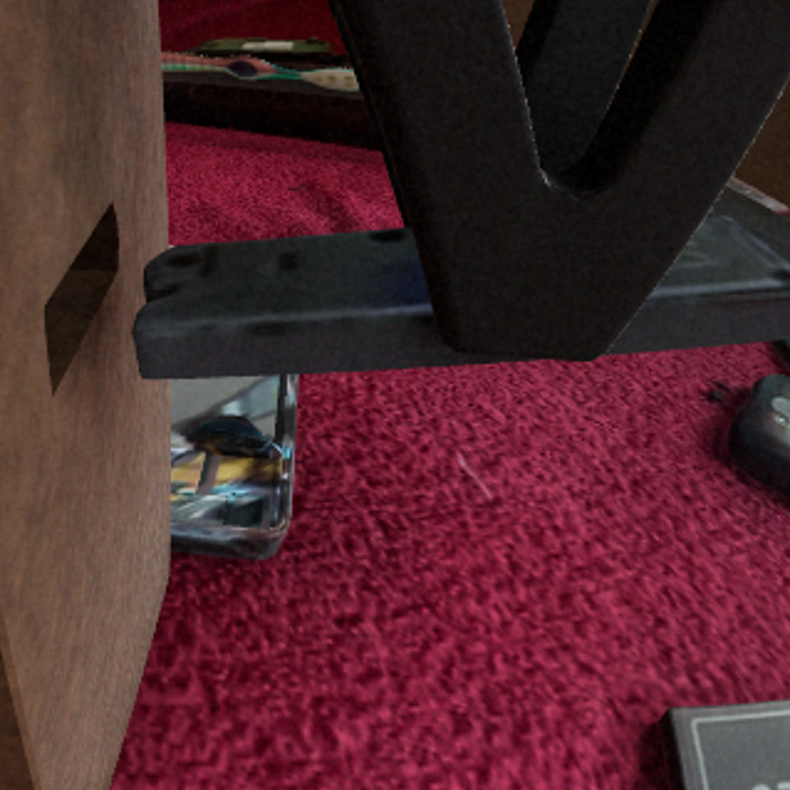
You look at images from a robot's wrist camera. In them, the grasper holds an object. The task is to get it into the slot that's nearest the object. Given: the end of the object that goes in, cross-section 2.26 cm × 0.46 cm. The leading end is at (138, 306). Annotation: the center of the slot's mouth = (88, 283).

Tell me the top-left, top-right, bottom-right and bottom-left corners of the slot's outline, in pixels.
(116, 195), (120, 266), (52, 398), (42, 308)
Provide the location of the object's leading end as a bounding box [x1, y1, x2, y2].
[114, 250, 157, 374]
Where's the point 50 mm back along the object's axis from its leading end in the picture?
(633, 271)
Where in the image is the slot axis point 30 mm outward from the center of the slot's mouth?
(396, 302)
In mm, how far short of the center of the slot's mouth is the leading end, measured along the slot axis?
5 mm
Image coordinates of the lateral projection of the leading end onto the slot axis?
(136, 286)
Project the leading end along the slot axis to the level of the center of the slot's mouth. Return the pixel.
(90, 303)
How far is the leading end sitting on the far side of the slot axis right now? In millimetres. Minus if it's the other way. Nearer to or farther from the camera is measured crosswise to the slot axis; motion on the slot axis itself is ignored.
1
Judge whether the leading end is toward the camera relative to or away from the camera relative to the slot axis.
away
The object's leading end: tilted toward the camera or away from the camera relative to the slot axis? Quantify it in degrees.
away, 2.9°
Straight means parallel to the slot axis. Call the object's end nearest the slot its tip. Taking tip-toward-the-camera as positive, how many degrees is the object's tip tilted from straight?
-2.9 degrees
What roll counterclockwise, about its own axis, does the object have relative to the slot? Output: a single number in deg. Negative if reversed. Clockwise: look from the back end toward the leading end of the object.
-1.8
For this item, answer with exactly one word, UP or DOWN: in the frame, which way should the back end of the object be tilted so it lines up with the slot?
DOWN
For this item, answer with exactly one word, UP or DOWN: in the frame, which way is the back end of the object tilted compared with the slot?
UP
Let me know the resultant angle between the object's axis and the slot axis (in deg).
8.0°
